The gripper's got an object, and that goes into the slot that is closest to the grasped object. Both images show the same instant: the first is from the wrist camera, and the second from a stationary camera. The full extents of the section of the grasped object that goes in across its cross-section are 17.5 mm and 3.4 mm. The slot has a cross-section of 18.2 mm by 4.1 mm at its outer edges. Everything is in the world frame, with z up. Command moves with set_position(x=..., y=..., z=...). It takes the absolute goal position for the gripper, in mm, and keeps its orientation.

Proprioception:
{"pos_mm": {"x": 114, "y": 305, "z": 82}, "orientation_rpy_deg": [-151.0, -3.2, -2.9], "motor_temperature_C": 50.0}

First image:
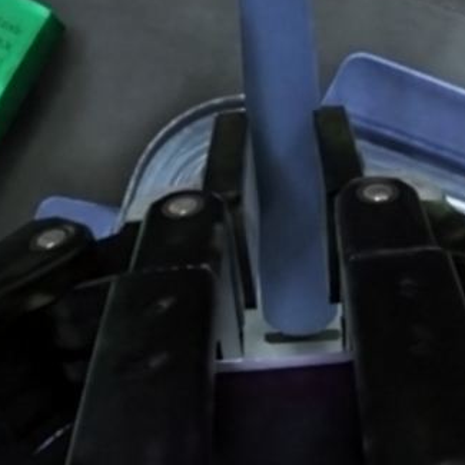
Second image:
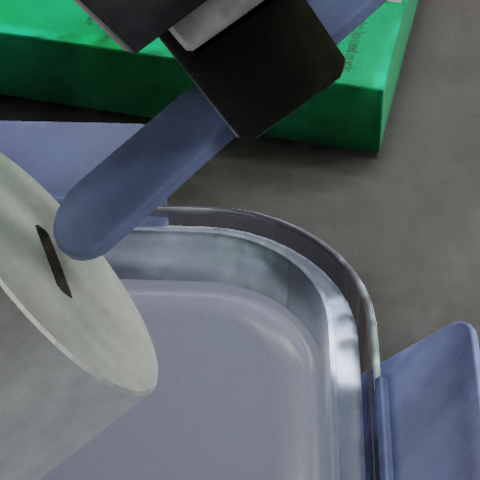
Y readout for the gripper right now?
305 mm
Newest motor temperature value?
50.0 C
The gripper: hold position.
set_position(x=114, y=305, z=82)
